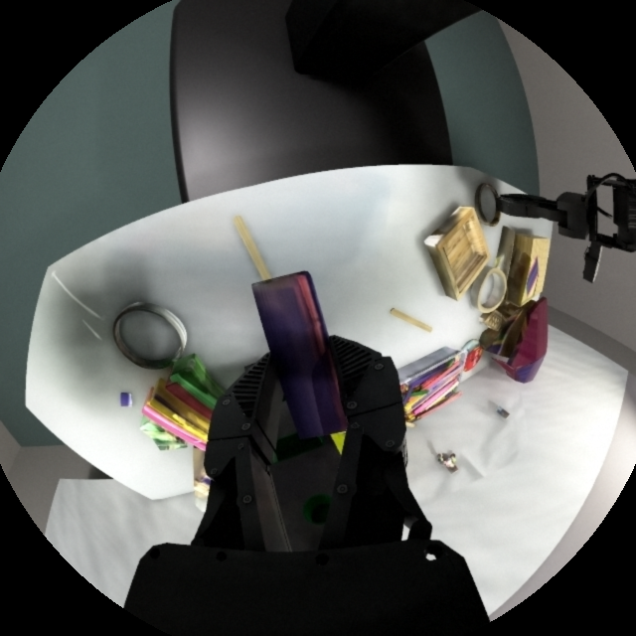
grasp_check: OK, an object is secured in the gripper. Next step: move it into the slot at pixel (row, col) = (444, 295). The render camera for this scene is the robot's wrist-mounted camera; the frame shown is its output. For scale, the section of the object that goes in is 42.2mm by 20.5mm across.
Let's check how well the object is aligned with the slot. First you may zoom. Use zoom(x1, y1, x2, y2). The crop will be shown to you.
zoom(220, 230, 520, 530)
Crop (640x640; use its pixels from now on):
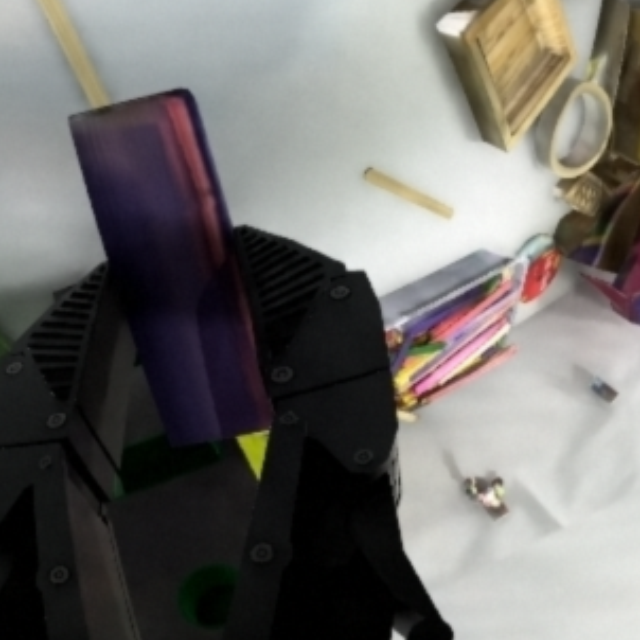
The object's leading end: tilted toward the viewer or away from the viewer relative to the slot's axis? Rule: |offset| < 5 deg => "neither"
toward
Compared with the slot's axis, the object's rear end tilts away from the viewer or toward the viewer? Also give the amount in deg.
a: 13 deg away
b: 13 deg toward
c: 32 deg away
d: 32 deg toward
a
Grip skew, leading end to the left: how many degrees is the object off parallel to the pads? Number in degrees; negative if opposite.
2
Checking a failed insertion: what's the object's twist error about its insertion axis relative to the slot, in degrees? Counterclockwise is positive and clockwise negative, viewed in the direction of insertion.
-16°
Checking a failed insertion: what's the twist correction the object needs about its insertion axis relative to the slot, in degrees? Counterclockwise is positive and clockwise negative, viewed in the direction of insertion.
16°
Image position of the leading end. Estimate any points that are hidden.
[228, 424]
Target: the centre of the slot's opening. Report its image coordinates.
[160, 457]
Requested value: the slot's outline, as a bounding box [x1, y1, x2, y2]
[104, 419, 221, 497]
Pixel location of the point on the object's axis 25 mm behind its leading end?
[211, 373]
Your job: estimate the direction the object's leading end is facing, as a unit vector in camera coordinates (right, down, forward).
[0.24, 0.94, 0.24]
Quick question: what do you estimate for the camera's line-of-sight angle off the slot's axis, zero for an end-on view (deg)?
36
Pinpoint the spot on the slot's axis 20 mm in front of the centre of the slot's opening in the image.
[145, 429]
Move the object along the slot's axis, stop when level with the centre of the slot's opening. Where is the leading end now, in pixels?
[232, 438]
